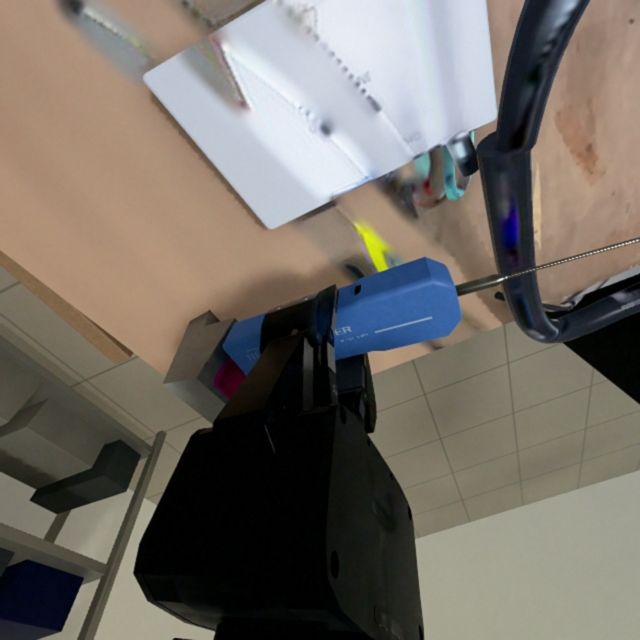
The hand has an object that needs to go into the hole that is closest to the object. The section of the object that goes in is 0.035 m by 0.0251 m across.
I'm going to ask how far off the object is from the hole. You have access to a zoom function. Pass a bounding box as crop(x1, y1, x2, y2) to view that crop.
crop(120, 170, 460, 510)
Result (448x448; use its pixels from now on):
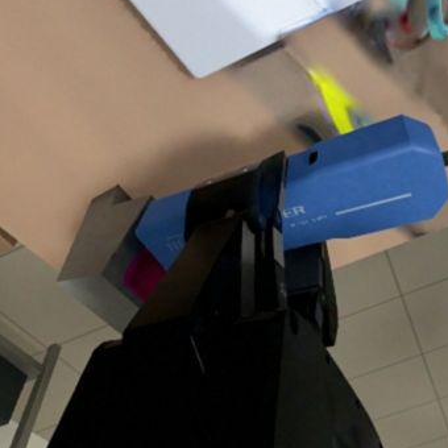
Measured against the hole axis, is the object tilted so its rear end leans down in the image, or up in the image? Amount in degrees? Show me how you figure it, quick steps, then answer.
Leading end at (159, 239)
50 mm back along its center line: (245, 215)
If it were straight, that would be at (239, 223)
The difference has a component of 7.5 px up in the image
At about 2.17 px/mm, that's 7.5 / 2.17 = 3.5 mm
Its rear end leans asin(3.5 / 50) = 4° that way, so its leading end points down in the image
Answer: Up, 4 deg
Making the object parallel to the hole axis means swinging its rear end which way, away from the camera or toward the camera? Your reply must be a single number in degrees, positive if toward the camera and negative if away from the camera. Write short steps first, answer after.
If it were straight, the object would be seen about 46° from end-on
It's seen about 54° from end-on
Its rear end leans 54 - 46 = 8° away from the camera, so its leading end points toward the camera
Answer: 8
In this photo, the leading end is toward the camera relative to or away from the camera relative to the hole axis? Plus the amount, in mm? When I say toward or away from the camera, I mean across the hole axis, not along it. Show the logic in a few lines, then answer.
Leading end at (159, 239), hole at (162, 281)
Gap along the axis ≈ 4.9 mm
Pushed straight in, it lands at (152, 241)
Its miss has a component of 3.9 px toward the camera
Scale that way ≈ 1.42 px/mm
Offset = 3.9 / 1.42 = 2.7 mm
Answer: Toward, 2.7 mm
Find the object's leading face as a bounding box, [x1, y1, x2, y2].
[132, 202, 183, 277]
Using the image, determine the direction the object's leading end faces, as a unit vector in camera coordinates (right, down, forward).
[-0.90, 0.26, 0.36]
